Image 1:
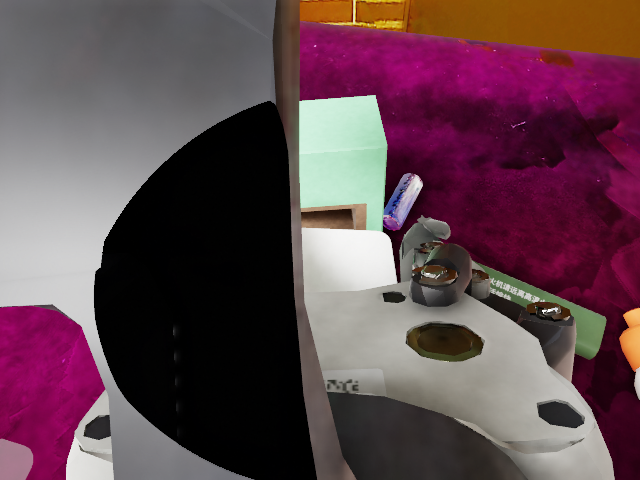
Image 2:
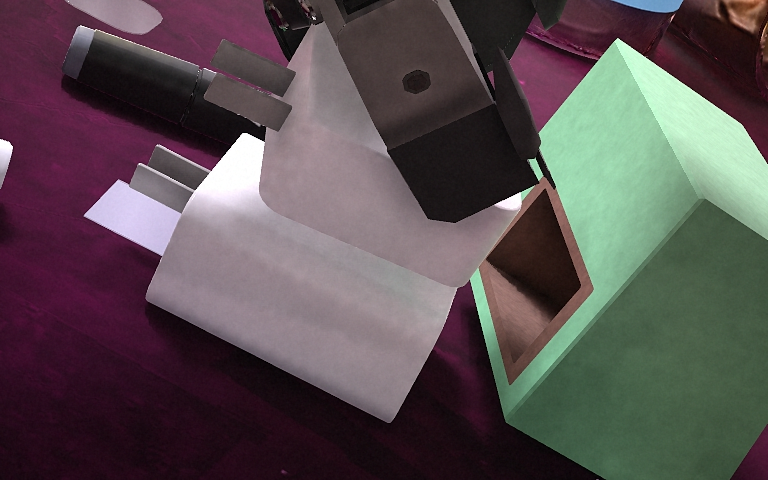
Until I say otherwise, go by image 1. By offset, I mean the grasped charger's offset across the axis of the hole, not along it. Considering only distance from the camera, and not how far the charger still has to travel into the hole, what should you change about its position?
Move it farther from the camera

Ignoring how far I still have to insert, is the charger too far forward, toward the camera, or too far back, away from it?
It's too far forward.

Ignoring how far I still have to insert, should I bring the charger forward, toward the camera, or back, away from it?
I should bring it back.

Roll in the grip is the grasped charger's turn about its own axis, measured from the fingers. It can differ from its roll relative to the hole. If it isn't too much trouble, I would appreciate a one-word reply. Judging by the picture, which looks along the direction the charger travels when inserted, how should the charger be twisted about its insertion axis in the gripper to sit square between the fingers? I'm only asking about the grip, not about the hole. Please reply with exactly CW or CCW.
CCW

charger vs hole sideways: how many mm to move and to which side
10.2 mm, left

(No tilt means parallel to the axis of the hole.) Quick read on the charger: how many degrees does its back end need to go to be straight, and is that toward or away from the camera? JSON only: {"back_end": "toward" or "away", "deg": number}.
{"back_end": "toward", "deg": 8}

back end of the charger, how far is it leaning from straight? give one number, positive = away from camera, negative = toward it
+8°

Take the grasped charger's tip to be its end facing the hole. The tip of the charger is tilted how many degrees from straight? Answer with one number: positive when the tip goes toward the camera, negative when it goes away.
+8°

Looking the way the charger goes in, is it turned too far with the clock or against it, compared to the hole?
With it
